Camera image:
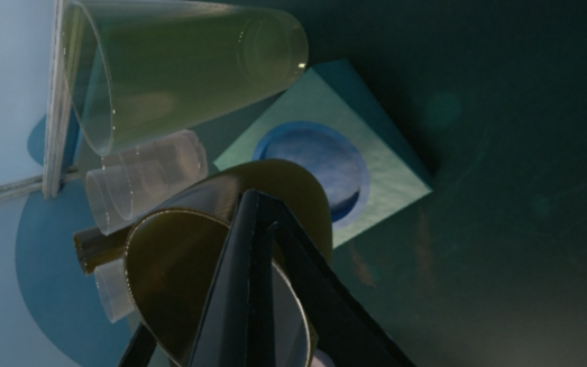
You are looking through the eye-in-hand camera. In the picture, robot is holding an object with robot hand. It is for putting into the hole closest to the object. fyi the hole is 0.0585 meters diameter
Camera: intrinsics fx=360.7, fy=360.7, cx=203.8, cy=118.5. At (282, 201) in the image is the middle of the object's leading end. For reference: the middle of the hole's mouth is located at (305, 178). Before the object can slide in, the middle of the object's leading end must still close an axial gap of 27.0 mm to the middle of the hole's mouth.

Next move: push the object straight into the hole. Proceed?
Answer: No. Move the object 4.5 mm right and 3.1 mm up in the image. Then guide it straight in.

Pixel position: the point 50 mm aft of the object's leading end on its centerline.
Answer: (241, 255)

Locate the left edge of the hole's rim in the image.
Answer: (257, 167)

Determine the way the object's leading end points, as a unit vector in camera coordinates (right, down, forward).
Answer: [0.51, -0.26, 0.82]

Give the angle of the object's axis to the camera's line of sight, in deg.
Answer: 33.5 degrees

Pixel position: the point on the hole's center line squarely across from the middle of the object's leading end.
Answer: (290, 197)
